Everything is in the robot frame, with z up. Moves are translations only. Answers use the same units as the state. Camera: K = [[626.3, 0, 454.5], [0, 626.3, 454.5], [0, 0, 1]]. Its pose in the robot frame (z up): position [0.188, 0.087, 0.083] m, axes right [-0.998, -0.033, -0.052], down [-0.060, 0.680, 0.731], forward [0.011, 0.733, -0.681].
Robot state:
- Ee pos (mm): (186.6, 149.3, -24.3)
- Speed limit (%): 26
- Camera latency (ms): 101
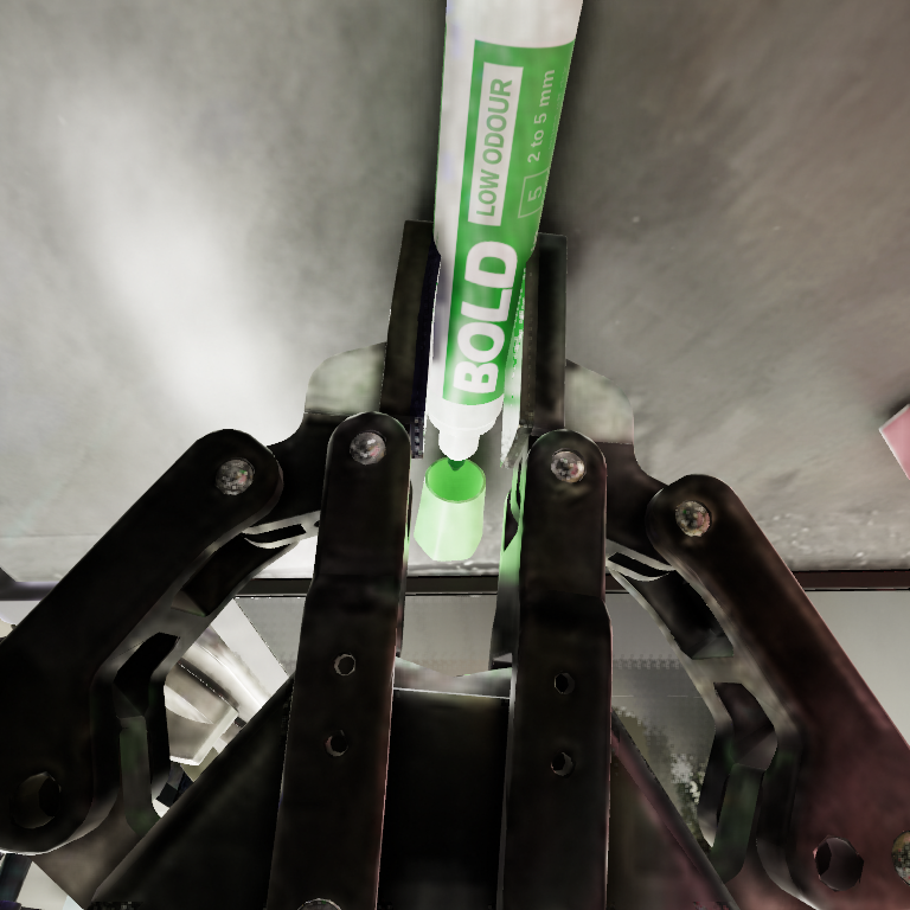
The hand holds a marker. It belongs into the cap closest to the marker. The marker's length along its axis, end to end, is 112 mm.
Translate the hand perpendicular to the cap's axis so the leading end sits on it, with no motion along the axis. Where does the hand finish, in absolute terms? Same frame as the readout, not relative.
(186.3, 149.3, -22.4)
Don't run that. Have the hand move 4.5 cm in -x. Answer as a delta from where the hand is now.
(-45.0, 0.0, 0.0)
